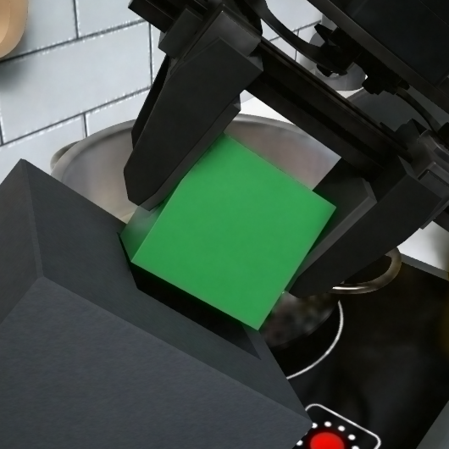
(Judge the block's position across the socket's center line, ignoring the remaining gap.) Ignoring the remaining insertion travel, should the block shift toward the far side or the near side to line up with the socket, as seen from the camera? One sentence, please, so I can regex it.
It should shift toward the far side.

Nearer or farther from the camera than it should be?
nearer

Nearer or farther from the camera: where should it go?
farther

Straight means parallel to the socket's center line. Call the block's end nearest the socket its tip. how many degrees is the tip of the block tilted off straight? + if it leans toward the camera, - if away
+5°

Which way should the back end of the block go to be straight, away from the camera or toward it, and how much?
Toward the camera, 5 degrees.

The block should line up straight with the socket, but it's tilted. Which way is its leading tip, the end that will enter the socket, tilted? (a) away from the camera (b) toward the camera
b

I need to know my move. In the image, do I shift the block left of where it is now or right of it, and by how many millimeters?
Right of it, 2.6 mm

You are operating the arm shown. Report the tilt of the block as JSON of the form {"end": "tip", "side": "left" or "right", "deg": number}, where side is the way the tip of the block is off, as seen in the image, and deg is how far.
{"end": "tip", "side": "right", "deg": 8}
